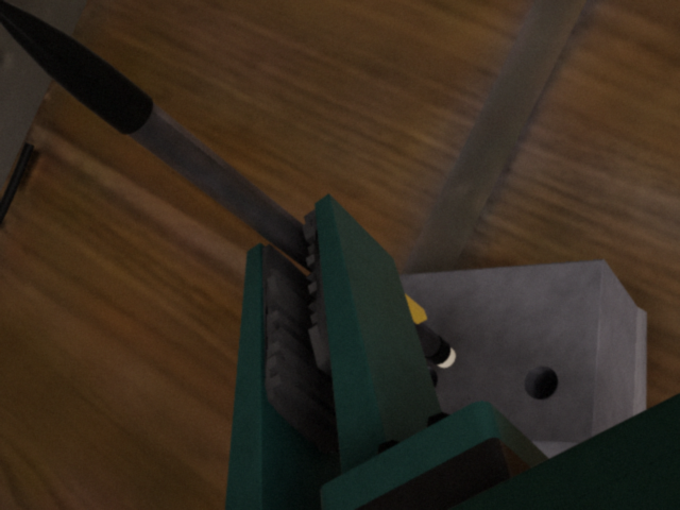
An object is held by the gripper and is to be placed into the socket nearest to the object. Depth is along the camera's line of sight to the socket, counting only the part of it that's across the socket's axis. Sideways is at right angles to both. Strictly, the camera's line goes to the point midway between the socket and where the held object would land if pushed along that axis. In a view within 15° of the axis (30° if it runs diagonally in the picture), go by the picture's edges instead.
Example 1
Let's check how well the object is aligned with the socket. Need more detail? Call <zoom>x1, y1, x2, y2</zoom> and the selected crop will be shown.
<zoom>390, 310, 520, 440</zoom>
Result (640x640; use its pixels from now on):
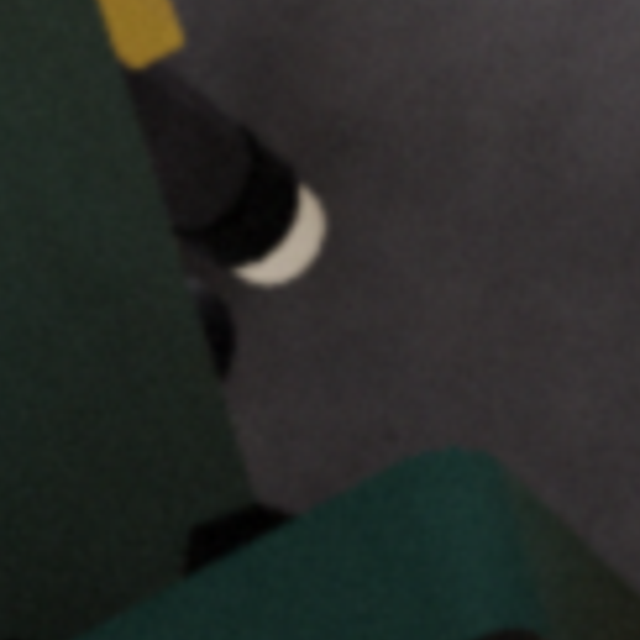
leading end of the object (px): (280, 238)
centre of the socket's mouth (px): (164, 350)
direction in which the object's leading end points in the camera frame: [0.55, 0.45, 0.71]
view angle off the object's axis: 34.1°
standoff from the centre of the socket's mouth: 0.9 mm
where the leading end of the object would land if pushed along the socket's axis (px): (287, 243)

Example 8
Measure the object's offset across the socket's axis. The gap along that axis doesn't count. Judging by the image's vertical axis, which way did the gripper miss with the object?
Up

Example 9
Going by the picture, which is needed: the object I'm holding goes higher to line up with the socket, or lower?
lower

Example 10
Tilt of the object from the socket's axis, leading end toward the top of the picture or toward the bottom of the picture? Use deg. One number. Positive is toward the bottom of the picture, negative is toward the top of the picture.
0.6

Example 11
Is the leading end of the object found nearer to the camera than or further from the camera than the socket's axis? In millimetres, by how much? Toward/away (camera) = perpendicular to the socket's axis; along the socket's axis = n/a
2.7 mm nearer

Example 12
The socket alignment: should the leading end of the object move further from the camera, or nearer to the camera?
further
